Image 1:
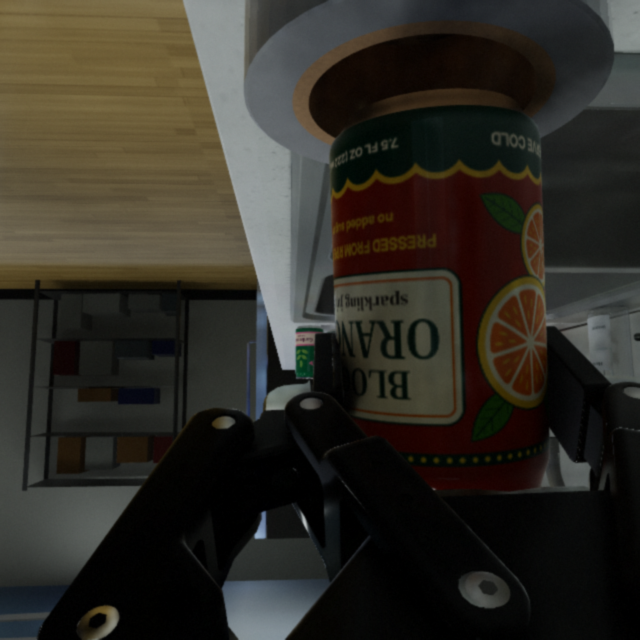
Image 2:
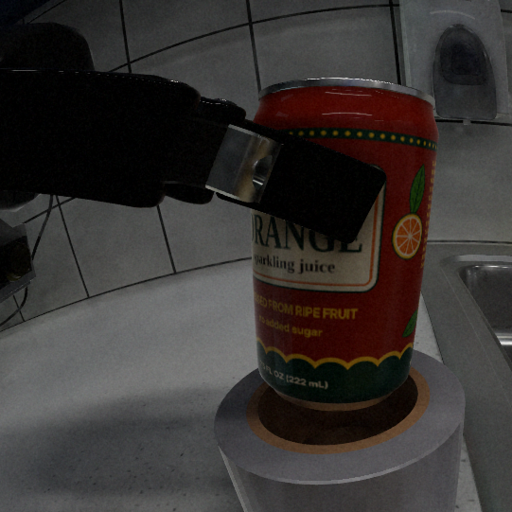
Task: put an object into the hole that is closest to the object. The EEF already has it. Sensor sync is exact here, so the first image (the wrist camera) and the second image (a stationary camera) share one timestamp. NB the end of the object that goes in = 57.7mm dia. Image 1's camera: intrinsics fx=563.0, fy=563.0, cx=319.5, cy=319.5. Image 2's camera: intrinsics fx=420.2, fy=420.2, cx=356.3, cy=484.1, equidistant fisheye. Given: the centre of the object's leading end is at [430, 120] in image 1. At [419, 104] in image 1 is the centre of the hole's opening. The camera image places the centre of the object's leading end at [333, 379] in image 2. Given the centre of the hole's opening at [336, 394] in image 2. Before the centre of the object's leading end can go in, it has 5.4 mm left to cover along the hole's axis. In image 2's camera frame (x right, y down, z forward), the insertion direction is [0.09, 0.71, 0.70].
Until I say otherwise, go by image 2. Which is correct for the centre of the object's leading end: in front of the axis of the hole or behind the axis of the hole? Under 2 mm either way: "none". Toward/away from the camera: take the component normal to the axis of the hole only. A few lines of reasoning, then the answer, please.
Image 2: leading end at [333, 379], hole at [336, 394]
Image 1: leading end at [430, 120], hole at [419, 104]
Let g be the gap along the axis, d the offset away from image 2's camera, and s the offset to the right in image 2
s ≈ -0.3 mm
In image 2 it looks 6.1 mm out along the axis: 0.85 g + 0.52 d = 6.1
In image 1 it looks 2.9 mm across the axis (right is positive): 1.0 d - 0.1 s = 2.9
Solving: g = 5.4 mm, d = 2.9 mm
So: behind

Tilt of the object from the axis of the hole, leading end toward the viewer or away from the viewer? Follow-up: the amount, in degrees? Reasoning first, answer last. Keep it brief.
If it were straight, the object would be seen about 61° from end-on
It's seen about 62° from end-on
Its back end leans 62 - 61 = 1° away from the viewer, so its leading end points toward the viewer
So: toward, 1°

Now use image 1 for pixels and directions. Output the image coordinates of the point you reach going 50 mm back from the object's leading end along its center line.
[435, 297]

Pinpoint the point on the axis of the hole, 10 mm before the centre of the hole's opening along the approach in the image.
[420, 137]

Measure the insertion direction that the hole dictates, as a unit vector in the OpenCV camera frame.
[-0.01, -0.99, 0.13]

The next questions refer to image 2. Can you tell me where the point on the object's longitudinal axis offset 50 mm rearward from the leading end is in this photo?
[338, 252]

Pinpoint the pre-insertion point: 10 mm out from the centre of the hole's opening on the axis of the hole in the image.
[333, 372]

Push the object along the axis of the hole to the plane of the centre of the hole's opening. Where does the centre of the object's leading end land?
[335, 390]

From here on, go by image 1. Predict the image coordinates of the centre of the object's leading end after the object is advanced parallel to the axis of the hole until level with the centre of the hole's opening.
[429, 102]
